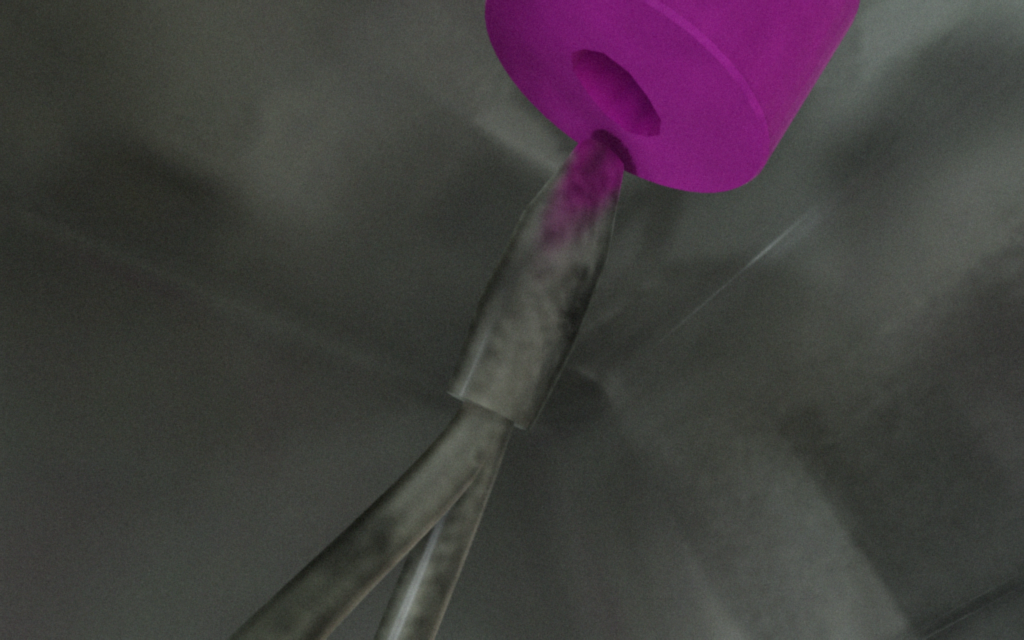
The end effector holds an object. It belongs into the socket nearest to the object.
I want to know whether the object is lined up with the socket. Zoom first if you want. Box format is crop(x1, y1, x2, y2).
crop(210, 0, 760, 550)
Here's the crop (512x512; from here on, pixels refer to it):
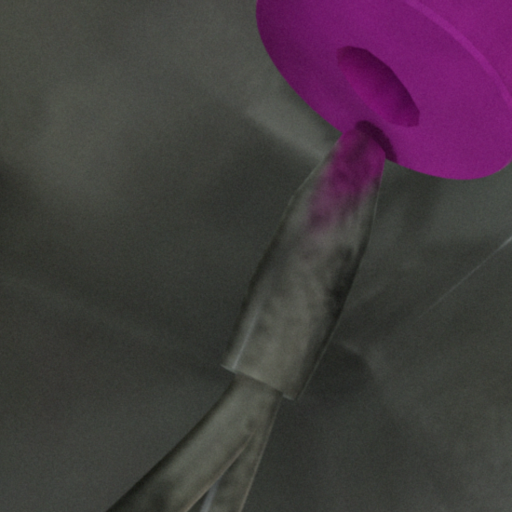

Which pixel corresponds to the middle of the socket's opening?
[378, 88]

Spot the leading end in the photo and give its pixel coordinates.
[365, 144]

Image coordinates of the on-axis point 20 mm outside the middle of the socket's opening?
[288, 224]

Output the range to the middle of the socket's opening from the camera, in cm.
8.8 cm

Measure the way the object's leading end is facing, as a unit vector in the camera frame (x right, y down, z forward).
[0.40, -0.90, 0.19]

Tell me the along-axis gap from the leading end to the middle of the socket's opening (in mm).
2.9 mm

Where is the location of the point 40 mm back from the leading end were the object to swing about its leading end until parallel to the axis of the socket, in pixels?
[196, 400]

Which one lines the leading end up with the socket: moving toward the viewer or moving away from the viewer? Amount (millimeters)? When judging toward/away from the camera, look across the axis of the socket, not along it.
toward, 9.3 mm

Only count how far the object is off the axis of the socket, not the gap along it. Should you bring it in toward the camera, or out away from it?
In toward the camera

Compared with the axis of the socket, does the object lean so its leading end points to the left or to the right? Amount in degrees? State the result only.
left, 9°

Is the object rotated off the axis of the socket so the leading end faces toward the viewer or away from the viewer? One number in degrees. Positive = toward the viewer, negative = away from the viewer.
-3

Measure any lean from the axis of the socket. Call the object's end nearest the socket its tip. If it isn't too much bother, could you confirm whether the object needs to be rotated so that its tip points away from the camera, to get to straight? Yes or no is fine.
No
